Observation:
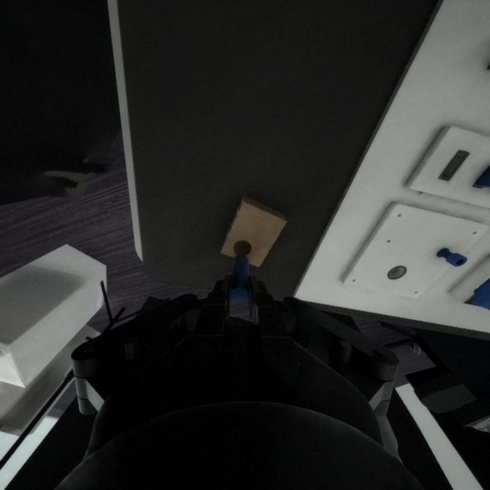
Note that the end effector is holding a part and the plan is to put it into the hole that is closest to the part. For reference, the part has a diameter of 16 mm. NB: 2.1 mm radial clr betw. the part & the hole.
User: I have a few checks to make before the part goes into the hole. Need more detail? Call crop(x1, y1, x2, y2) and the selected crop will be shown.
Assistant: crop(190, 230, 290, 330)
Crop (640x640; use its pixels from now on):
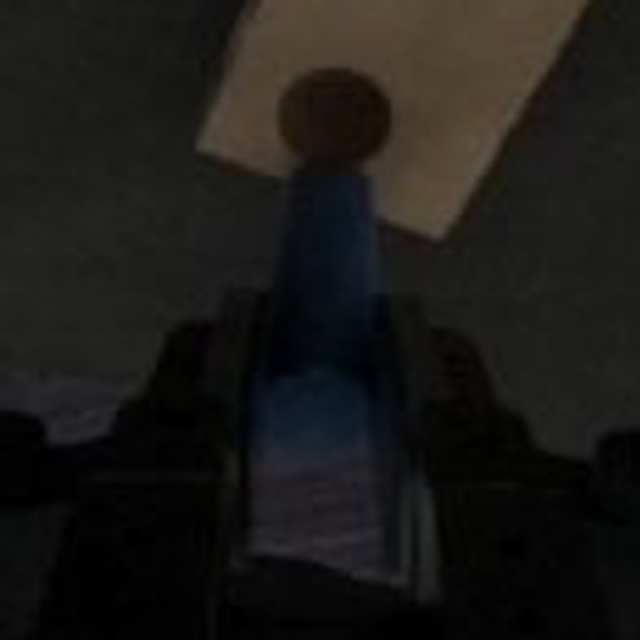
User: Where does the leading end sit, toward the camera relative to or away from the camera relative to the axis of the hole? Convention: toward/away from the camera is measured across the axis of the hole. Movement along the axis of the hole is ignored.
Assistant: away
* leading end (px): (328, 193)
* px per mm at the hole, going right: 5.8
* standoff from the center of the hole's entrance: 4.9 mm
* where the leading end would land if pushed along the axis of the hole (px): (329, 178)
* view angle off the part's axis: 36°
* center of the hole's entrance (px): (334, 119)
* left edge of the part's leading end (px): (282, 191)
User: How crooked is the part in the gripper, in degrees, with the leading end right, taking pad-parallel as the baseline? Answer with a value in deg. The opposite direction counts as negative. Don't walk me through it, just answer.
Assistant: 1
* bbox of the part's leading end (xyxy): [282, 156, 374, 230]
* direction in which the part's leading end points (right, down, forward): [0.01, -0.52, 0.86]
